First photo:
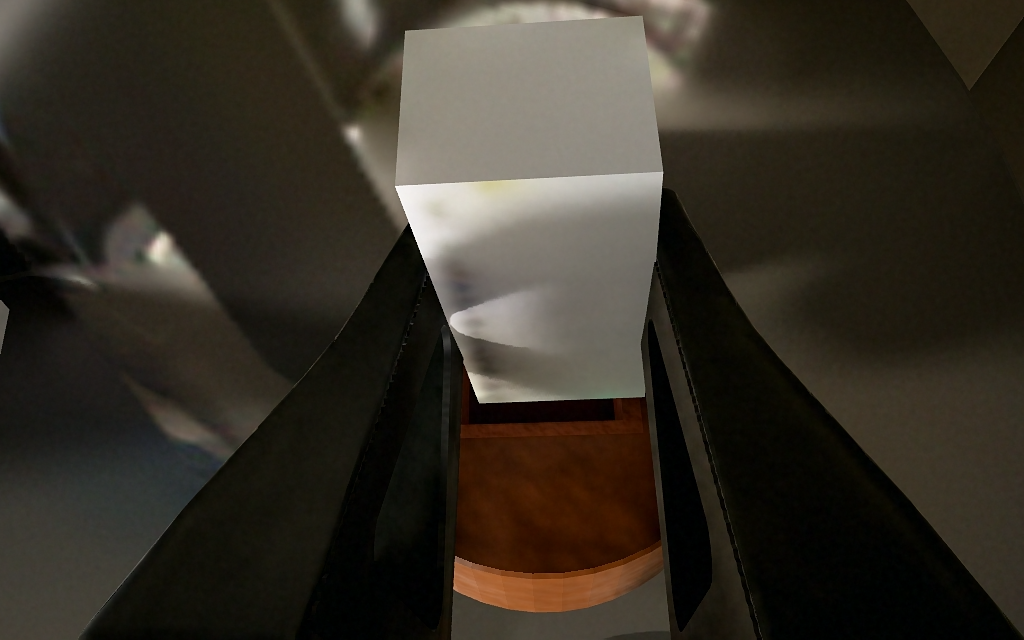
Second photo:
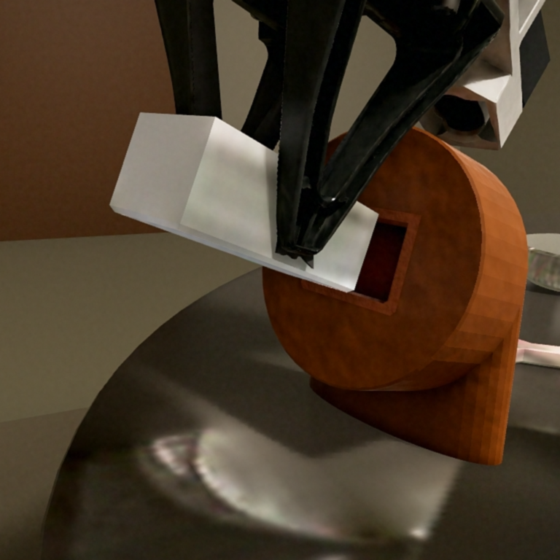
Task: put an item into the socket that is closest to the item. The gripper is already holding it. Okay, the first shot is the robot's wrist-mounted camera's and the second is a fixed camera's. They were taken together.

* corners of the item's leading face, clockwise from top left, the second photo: (301, 200), (378, 214), (352, 294), (278, 271)
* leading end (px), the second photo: (325, 244)

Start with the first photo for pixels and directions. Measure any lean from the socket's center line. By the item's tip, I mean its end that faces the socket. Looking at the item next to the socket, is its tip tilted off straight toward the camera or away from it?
Its tip is tilted off away from the camera.

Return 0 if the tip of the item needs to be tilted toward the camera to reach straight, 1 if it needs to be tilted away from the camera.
0
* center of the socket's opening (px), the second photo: (355, 253)
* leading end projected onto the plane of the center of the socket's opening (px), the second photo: (347, 250)
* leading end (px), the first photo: (558, 340)
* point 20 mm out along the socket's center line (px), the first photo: (538, 313)
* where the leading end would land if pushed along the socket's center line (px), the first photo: (557, 367)
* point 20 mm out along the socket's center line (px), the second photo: (314, 242)

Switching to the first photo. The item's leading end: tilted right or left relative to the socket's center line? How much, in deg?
right, 1°

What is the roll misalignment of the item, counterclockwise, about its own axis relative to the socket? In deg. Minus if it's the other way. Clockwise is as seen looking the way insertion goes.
0
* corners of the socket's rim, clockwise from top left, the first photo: (464, 317), (612, 312), (623, 420), (461, 424)
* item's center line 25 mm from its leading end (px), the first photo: (557, 275)
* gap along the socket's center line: 10.7 mm
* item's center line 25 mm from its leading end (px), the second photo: (271, 220)
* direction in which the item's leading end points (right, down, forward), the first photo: [0.06, 0.45, 0.89]

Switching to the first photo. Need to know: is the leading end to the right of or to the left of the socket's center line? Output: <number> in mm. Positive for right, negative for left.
3.6

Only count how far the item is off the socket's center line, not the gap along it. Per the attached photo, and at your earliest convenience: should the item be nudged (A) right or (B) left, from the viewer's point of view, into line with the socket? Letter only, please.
B
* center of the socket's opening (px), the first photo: (540, 366)
